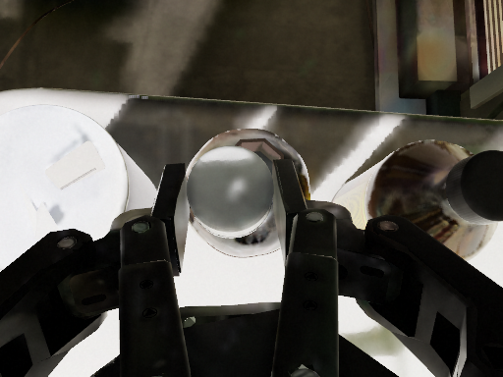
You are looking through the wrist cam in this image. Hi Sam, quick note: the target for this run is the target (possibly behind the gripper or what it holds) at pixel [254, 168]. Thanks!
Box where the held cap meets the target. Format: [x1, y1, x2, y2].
[130, 100, 350, 320]
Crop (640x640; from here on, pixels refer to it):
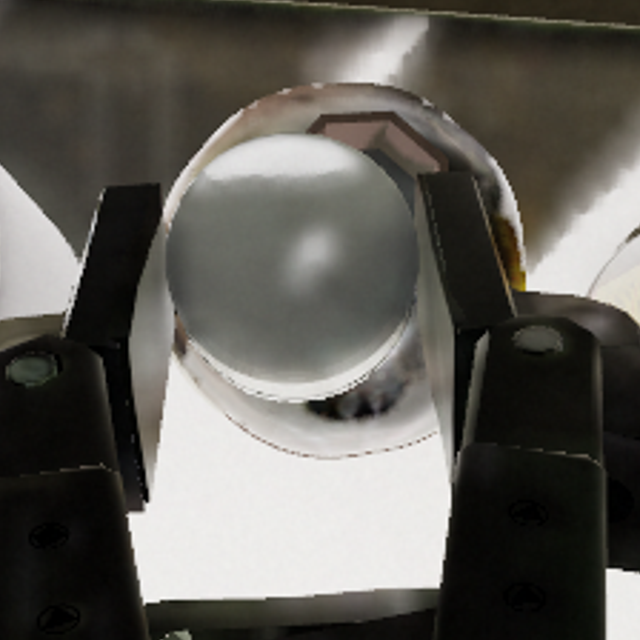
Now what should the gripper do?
Shift the held cap 9 mm right and 12 mm up in the image. Then push it straight on.
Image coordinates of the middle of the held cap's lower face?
[295, 281]
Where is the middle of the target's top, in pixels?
[362, 197]
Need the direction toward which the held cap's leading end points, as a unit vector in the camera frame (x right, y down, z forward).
[-0.04, 0.16, 0.99]
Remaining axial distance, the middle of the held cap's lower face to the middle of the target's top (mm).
Hard to tell when looking along the axis: roughly 0 to 17 mm. A side view would settle it.
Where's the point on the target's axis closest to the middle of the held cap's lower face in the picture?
[366, 187]
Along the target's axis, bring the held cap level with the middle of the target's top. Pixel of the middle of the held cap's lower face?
[295, 288]
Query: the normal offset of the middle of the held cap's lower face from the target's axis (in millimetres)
15 mm
